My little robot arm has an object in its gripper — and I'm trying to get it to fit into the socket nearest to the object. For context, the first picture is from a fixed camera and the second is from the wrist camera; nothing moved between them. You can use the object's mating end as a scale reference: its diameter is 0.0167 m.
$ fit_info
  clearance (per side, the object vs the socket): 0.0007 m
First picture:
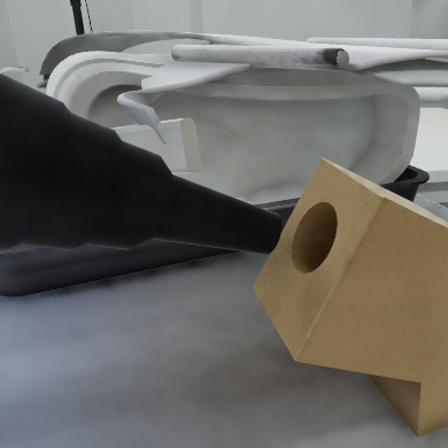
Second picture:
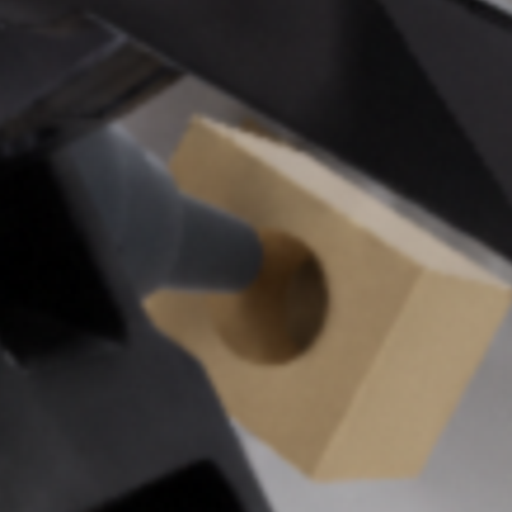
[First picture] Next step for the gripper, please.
Swing the object's rear end 5° up in the image, pivoting on its leading end. Move the object 3 mm up in the image and 4 mm toward the camera. Then guide it straight in.
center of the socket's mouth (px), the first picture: (313, 236)
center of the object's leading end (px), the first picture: (270, 233)
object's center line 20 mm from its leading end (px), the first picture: (189, 213)
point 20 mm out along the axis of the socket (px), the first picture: (241, 210)
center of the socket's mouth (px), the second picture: (267, 296)
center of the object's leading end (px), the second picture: (230, 255)
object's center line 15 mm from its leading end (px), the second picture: (174, 241)
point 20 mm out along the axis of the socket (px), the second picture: (205, 286)
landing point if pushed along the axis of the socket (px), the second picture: (257, 261)
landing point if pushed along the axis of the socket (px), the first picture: (301, 244)
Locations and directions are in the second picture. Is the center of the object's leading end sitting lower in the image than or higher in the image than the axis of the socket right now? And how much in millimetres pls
higher, 4 mm
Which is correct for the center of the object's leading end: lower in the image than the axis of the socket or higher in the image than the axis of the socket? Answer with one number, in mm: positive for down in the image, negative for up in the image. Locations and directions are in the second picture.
-4
